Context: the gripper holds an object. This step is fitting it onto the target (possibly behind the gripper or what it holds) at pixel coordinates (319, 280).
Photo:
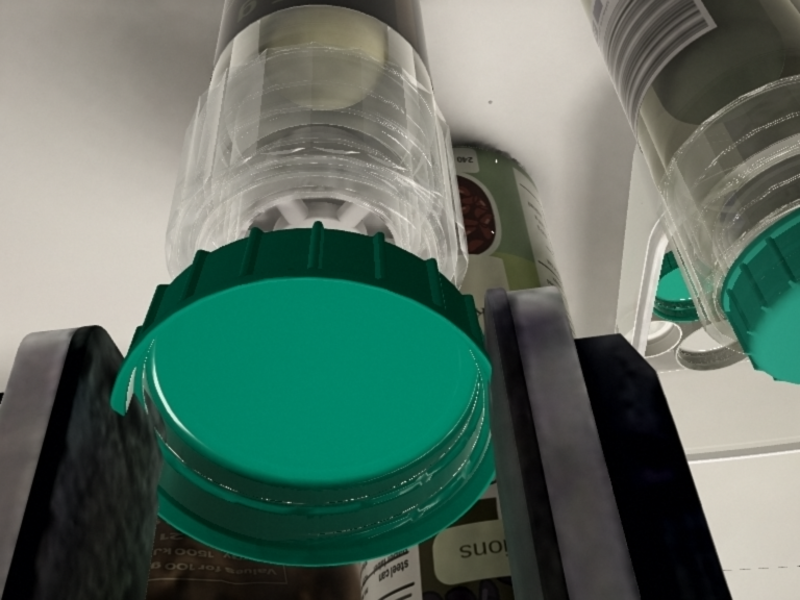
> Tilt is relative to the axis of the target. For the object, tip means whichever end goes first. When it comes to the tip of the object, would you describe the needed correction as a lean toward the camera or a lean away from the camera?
Toward
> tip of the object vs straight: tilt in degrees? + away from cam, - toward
+14°
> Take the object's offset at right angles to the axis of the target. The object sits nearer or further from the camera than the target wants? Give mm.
Nearer, 17 mm.
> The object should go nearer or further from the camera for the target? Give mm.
Further, 17 mm.
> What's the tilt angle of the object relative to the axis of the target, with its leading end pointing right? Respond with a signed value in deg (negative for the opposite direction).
2
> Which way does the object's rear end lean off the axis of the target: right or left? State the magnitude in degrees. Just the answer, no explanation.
Left, 2 degrees
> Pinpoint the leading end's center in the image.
(317, 367)
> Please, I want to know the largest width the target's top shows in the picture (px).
243 px
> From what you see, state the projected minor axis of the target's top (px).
161 px
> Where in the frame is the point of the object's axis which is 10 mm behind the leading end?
(313, 431)
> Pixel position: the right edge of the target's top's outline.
(439, 282)
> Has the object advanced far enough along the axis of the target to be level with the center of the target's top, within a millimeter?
No
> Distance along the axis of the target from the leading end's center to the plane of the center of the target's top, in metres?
0.029 m
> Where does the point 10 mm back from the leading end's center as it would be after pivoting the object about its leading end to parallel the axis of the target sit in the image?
(316, 445)
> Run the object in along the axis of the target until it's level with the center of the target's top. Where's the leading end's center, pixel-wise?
(320, 196)
